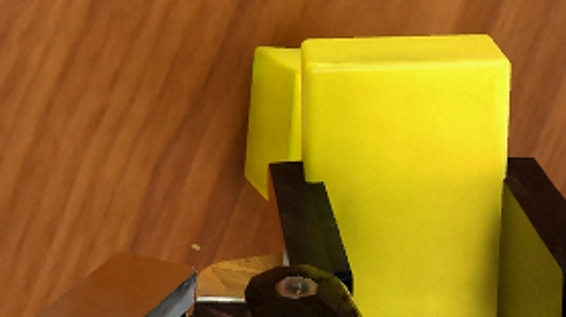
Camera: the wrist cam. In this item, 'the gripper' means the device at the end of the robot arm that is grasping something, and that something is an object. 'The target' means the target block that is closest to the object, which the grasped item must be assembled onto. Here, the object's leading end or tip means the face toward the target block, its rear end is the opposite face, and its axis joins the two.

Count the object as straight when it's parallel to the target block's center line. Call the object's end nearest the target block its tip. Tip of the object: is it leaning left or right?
Right.
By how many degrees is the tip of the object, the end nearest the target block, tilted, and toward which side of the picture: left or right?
11.8° to the right
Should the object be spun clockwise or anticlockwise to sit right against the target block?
clockwise
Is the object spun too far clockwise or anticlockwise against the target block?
anticlockwise
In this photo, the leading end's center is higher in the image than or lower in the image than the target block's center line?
Lower
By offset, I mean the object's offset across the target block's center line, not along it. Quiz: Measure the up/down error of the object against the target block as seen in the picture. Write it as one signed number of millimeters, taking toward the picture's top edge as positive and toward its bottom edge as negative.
-2 mm
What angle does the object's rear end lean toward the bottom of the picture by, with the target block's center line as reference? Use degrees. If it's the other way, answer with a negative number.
5.7
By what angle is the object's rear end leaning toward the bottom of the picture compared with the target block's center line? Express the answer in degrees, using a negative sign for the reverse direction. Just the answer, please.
5.7
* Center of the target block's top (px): [361, 149]
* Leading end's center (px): [392, 219]
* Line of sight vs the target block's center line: 25.1°
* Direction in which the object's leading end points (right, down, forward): [-0.01, -0.24, 0.97]
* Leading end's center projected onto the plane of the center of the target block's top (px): [320, 161]
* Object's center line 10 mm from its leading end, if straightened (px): [417, 240]
